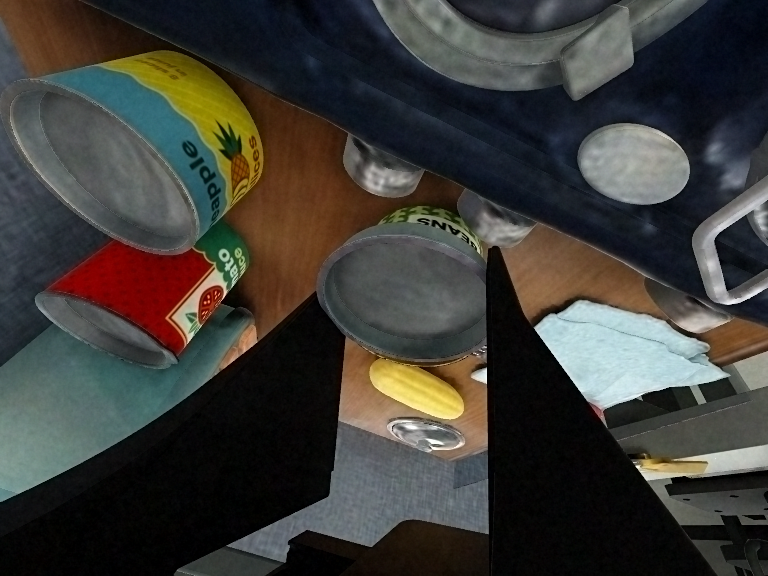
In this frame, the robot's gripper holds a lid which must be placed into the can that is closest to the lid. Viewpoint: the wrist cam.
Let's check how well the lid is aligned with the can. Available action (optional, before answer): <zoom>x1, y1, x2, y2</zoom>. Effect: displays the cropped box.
<zoom>270, 60, 670, 460</zoom>
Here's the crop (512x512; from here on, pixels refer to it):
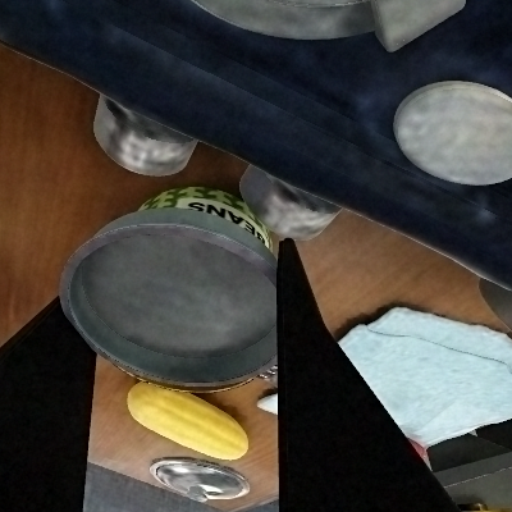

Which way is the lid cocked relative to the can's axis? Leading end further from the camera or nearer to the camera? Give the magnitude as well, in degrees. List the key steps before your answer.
Leading end at (178,293)
10 mm back along its center line: (173,320)
If it were straight, that would be at (172,320)
The difference has a component of 0.1 px nearer to the camera
At about 2.32 px/mm, that's 0.1 / 2.32 = 0.0 mm
Its tail end leans asin(0.0 / 10) = 0° that way
=> 0 degrees

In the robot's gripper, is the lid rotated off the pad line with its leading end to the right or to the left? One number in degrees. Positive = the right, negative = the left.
0

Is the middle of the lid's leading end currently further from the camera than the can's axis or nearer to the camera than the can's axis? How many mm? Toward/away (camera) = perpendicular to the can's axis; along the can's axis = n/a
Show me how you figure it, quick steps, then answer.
Leading end at (178,293), can at (176,345)
Gap along the axis ≈ 2.8 mm
Pushed straight in, it lands at (180,287)
Its miss has a component of 57.5 px nearer to the camera
Scale that way ≈ 1.97 px/mm
Offset = 57.5 / 1.97 = 29.2 mm
=> 29.2 mm nearer

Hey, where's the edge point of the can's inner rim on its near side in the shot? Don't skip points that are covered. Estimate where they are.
(189,286)

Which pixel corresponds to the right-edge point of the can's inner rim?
(263,364)

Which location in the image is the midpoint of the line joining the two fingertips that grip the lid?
(170,269)

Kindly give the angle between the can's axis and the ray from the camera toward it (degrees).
55

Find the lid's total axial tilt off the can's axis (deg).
0
